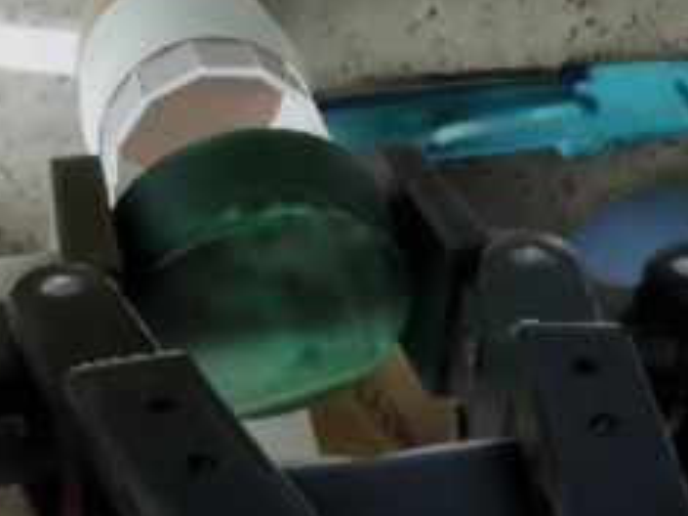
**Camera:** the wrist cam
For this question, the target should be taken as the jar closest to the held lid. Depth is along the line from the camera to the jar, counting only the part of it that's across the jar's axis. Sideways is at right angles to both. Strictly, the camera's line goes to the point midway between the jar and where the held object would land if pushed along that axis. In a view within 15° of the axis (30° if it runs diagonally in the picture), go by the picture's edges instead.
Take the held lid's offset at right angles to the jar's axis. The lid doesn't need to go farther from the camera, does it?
No, it doesn't.
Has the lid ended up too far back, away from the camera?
Yes
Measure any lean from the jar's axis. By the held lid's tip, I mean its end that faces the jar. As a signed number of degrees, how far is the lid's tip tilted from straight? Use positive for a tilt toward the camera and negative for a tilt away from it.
+19°
